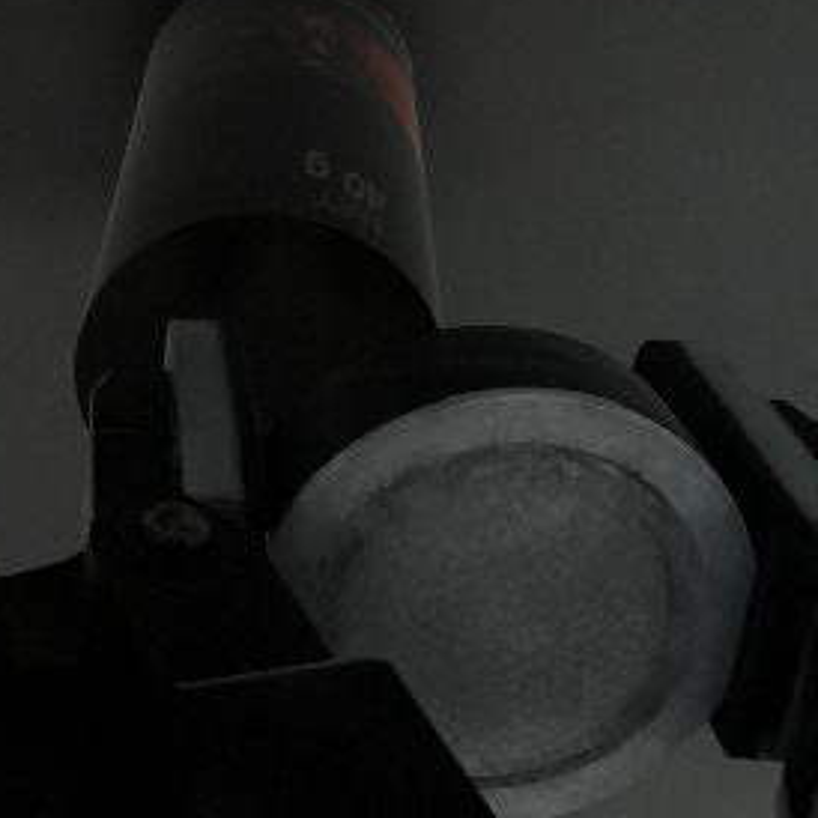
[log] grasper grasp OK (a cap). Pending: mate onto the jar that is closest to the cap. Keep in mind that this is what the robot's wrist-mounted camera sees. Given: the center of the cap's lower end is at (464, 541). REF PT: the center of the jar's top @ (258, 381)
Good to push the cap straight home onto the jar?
Not yet. Tilt the cap's back end 9 deg left and 4 deg away from the camera, pivoting on its leading end. Shift the cap 19 mm left and 6 mm away from the camera. Then guide it straight on.
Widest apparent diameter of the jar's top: 373 px
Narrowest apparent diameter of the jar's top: 318 px
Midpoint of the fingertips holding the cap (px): (418, 413)
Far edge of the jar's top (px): (265, 535)
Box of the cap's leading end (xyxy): [228, 325, 702, 734]
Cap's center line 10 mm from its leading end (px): (491, 605)
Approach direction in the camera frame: [0.14, -0.48, 0.86]
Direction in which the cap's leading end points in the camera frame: [-0.01, -0.41, 0.91]
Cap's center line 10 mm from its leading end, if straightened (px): (472, 613)
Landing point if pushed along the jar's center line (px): (439, 325)
